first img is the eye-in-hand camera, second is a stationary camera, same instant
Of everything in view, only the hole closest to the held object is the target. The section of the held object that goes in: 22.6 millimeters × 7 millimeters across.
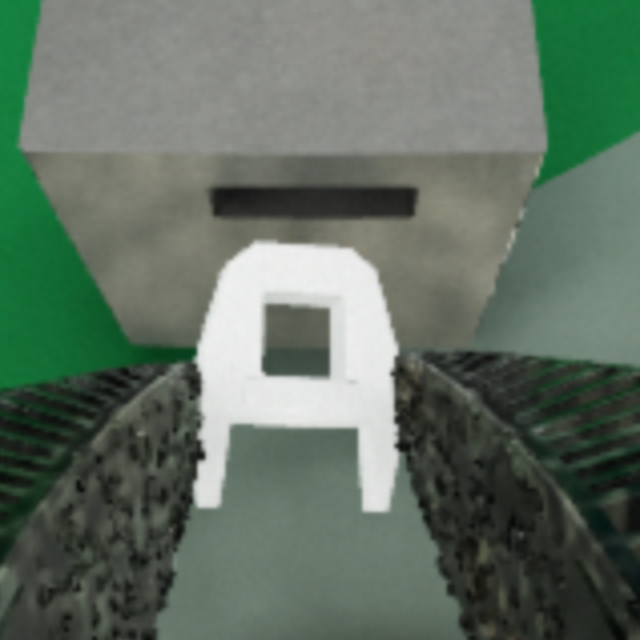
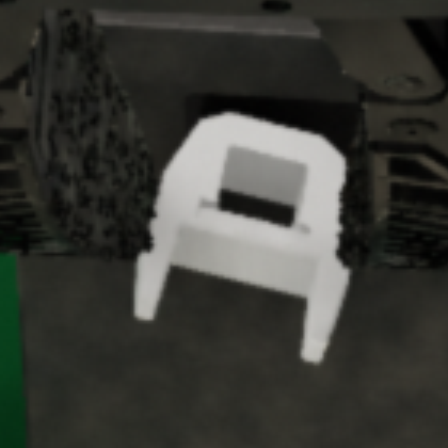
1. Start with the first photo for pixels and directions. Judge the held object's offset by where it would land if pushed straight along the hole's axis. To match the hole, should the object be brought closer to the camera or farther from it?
Farther

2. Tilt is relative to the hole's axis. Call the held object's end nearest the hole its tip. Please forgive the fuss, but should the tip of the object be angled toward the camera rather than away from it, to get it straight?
No

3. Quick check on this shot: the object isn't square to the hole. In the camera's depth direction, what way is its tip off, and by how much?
Toward the camera, 7°

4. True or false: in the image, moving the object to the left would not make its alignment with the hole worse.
False
